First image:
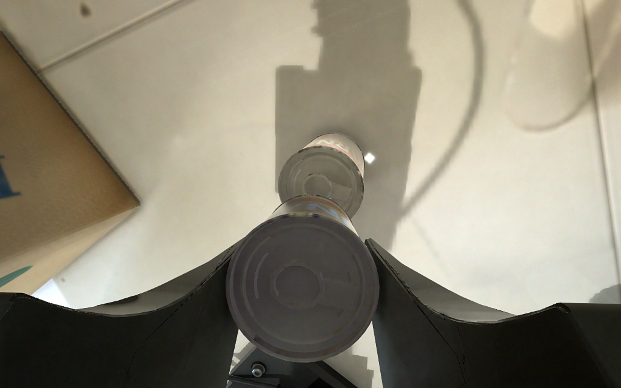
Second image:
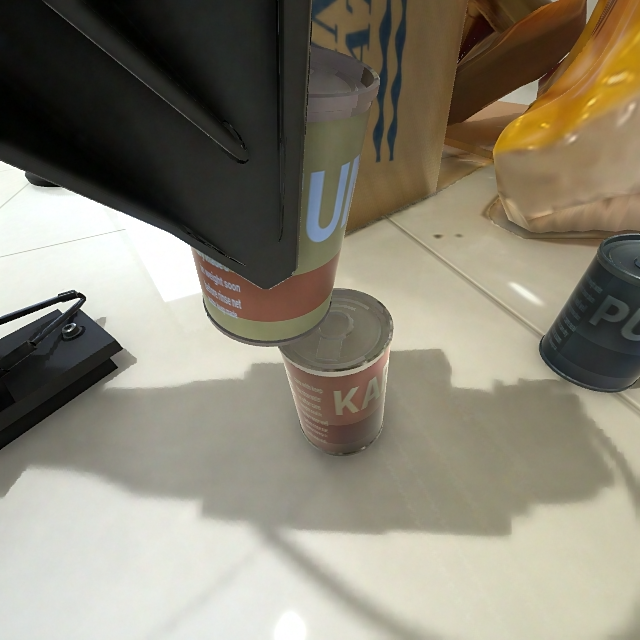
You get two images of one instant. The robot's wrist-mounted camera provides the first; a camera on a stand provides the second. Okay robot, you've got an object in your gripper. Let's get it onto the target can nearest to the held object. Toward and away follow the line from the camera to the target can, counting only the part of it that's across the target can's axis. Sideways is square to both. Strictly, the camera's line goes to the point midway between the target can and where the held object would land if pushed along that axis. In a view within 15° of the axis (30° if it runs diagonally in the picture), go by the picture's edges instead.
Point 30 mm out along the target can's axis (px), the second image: (328, 267)
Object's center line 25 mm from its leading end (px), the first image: (308, 249)
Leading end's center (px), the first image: (309, 238)
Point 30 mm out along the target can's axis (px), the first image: (312, 204)
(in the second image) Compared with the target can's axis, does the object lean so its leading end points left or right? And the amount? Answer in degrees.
10.8° left
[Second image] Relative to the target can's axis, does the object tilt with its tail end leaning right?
Yes
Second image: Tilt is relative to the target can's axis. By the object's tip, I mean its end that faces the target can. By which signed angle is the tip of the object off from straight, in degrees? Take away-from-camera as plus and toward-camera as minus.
+9.3°
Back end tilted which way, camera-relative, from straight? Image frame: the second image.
Toward the camera.
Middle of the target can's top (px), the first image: (319, 189)
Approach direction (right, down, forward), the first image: [0.16, -0.28, 0.95]
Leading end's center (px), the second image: (269, 295)
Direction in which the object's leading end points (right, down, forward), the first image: [0.03, -0.08, 1.00]
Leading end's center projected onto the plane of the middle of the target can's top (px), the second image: (276, 322)
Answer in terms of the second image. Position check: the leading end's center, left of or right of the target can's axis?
Left
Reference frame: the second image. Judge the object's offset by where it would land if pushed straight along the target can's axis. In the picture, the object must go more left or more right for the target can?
More right
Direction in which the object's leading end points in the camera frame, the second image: [-0.12, 0.63, 0.77]
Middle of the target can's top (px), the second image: (333, 323)
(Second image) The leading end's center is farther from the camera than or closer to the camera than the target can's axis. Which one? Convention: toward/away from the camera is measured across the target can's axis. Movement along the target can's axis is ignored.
Farther
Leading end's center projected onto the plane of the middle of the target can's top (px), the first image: (313, 228)
